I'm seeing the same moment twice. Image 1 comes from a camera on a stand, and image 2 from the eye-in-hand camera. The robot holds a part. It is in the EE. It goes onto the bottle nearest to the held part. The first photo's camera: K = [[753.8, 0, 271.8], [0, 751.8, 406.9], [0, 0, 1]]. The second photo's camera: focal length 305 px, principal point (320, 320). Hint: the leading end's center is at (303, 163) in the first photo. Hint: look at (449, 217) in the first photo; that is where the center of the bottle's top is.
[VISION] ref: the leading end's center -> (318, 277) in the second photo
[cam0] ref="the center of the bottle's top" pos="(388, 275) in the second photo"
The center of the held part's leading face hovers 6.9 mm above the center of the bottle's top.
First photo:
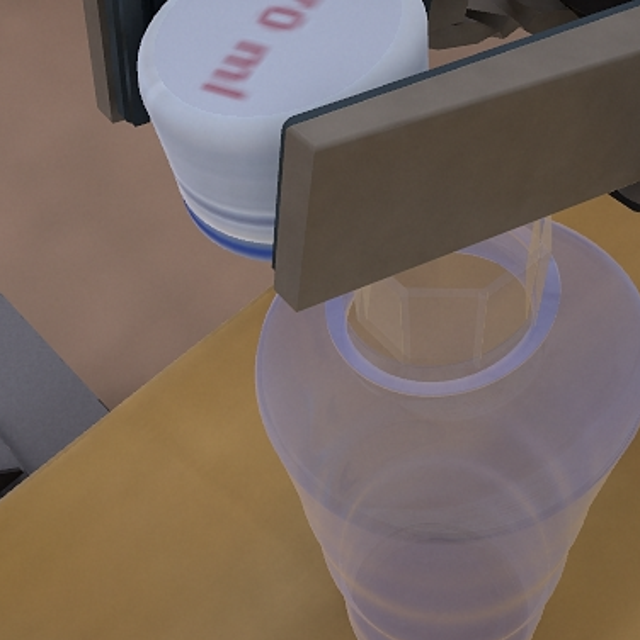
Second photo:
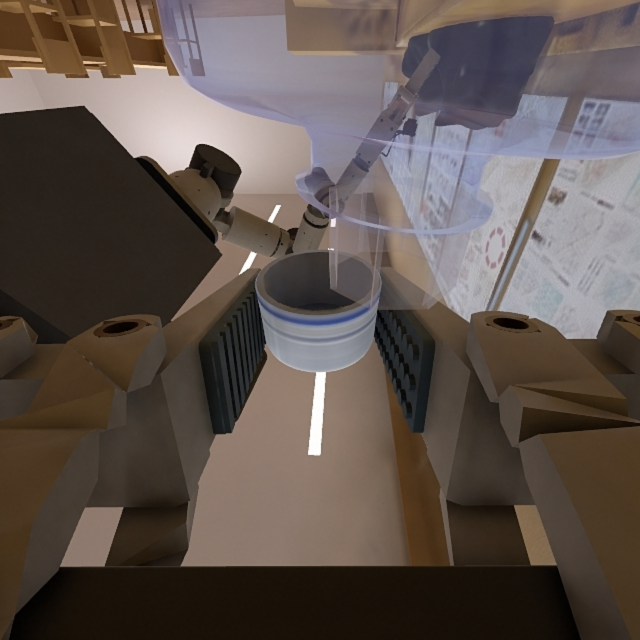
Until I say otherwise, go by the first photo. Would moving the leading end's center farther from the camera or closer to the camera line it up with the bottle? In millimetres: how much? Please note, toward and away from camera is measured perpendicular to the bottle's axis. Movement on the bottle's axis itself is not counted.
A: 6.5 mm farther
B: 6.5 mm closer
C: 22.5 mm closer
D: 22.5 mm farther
B

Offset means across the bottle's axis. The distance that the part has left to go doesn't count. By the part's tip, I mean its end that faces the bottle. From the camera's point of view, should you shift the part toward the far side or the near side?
The near side
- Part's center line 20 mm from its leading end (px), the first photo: (275, 32)
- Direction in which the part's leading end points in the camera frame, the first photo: [0.19, 0.45, 0.87]
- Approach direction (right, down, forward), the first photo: [0.18, 0.46, 0.87]
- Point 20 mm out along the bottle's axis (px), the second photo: (379, 340)
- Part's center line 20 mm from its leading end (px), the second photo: (319, 332)
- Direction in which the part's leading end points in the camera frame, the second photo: [-0.02, -0.78, -0.63]
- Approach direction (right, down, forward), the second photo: [-0.02, -0.78, -0.62]
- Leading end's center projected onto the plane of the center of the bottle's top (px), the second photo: (317, 253)
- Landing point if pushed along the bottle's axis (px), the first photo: (310, 199)
